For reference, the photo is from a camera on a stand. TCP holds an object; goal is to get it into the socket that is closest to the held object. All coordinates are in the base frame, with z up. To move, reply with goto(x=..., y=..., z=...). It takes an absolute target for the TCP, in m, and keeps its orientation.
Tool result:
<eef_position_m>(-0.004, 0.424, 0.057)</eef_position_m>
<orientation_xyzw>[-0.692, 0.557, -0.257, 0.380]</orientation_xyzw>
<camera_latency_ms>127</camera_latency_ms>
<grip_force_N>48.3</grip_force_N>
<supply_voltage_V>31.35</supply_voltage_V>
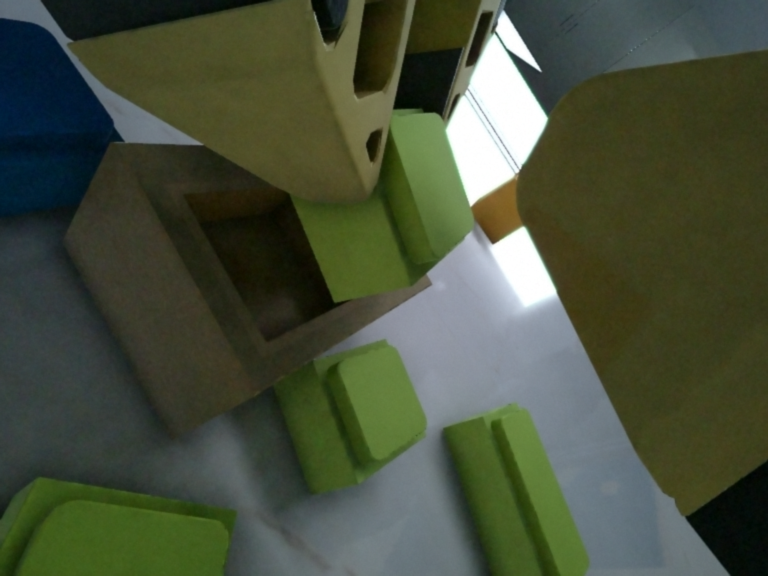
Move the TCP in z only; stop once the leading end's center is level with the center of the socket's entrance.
goto(x=-0.004, y=0.424, z=0.046)
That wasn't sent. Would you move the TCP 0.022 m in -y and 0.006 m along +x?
goto(x=0.002, y=0.402, z=0.057)
